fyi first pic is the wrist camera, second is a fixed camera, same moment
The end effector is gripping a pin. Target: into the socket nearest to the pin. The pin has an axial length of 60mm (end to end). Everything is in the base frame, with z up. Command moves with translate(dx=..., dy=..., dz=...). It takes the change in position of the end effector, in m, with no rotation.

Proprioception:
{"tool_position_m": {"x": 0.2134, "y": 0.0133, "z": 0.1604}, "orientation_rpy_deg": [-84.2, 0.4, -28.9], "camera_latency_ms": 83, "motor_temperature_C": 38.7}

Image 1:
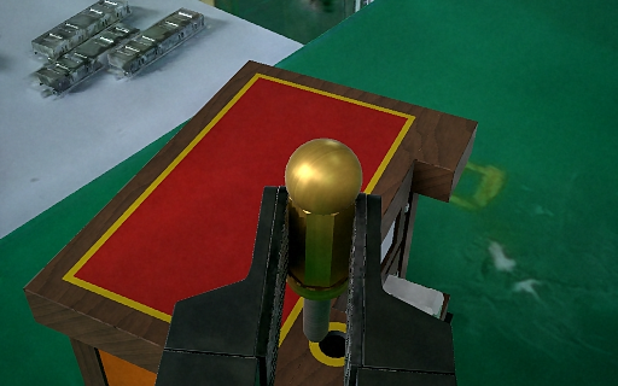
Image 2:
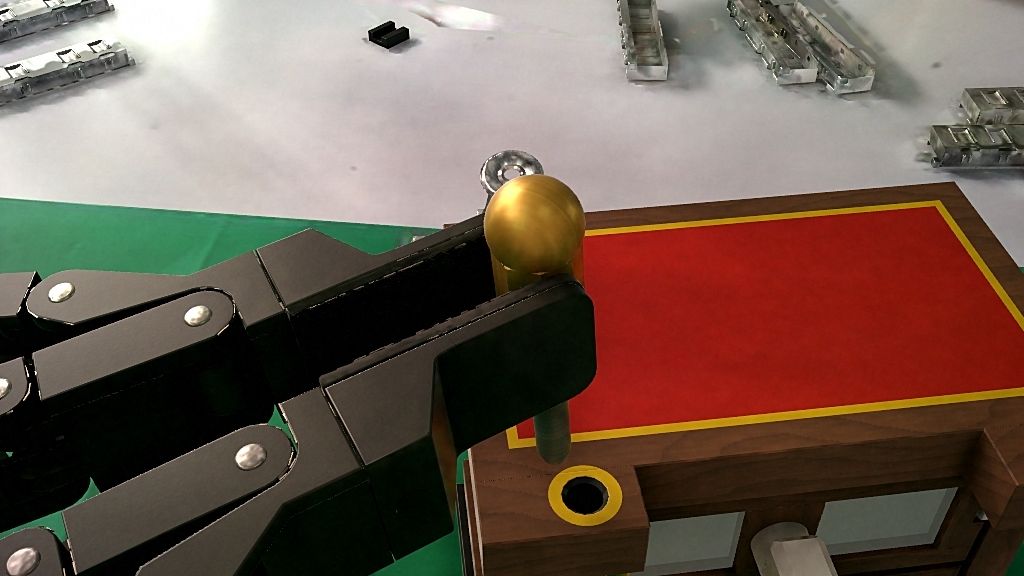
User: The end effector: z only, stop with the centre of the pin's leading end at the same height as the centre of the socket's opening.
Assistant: translate(dx=0.0000, dy=0.0000, dz=-0.0074)
